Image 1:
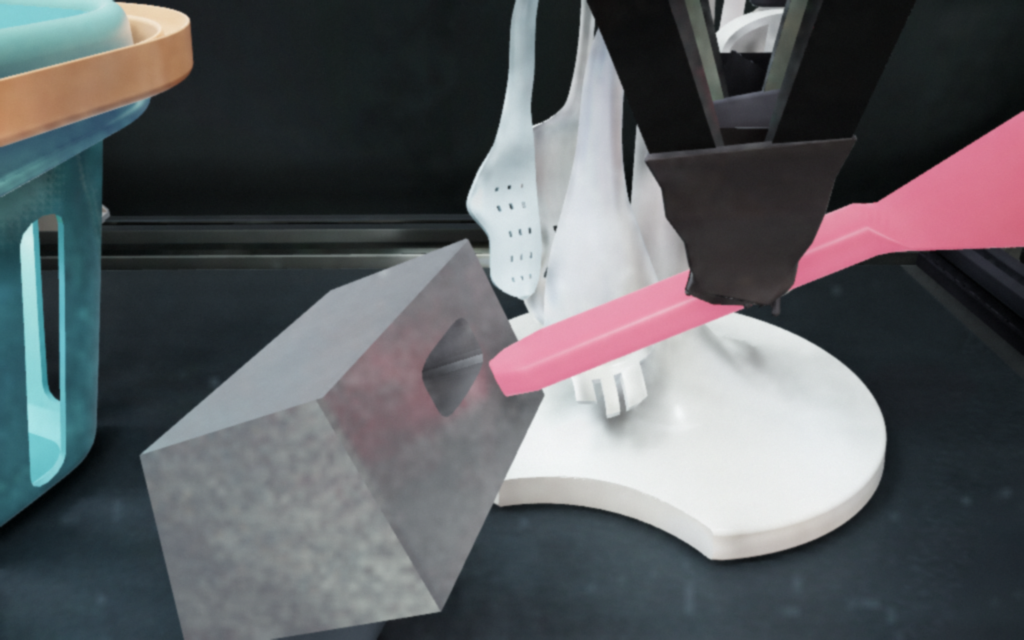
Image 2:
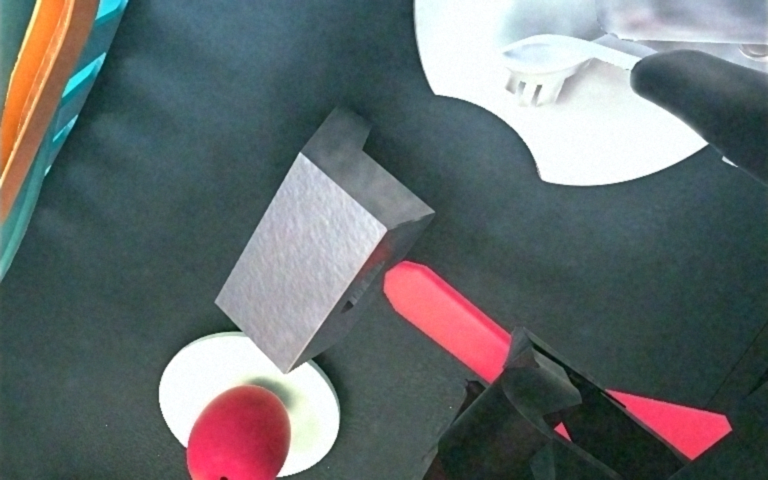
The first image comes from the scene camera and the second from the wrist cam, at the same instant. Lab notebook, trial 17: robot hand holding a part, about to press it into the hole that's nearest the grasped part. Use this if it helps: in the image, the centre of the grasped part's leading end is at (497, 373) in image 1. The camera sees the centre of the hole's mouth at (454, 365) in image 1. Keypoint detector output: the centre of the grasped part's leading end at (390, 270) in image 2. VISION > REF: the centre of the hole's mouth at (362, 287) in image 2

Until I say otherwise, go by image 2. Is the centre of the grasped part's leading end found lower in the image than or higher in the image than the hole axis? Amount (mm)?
Higher, 10.5 mm
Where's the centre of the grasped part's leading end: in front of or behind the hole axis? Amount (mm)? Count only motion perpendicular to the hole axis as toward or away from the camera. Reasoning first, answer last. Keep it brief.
Image 2: leading end at (390, 270), hole at (362, 287)
Image 1: leading end at (497, 373), hole at (454, 365)
Let g be the gap along the axis, d the offset away from image 2's camera, and s the offset downward in image 2
s ≈ -10.5 mm
In image 2 it looks 3.0 mm out along the axis: 0.98 g + 0.22 d + 0.01 s = 3.0
In image 1 it looks 3.8 mm across the axis (down is positive): 0.99 d - 0.13 s = 3.8
Solving: g = 2.6 mm, d = 2.5 mm
Final answer: Behind, 2.5 mm
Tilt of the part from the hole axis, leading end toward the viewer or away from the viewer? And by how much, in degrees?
Away, 3 degrees
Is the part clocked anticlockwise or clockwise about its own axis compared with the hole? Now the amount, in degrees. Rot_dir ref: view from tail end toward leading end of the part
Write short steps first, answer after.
Across its leading end, its midline runs from (383, 281) to (398, 259)
Matched to the hole, that would run from (383, 280) to (398, 259)
So it's rolled about 0°
Final answer: 0 degrees
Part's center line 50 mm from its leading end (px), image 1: (756, 279)
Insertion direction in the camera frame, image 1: [-0.86, 0.28, 0.42]
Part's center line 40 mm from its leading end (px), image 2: (485, 352)
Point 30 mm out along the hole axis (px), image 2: (431, 351)
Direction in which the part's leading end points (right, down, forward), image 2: [-0.73, -0.62, 0.30]
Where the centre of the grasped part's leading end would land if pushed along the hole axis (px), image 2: (385, 265)
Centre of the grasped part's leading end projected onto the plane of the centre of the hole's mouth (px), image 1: (485, 377)
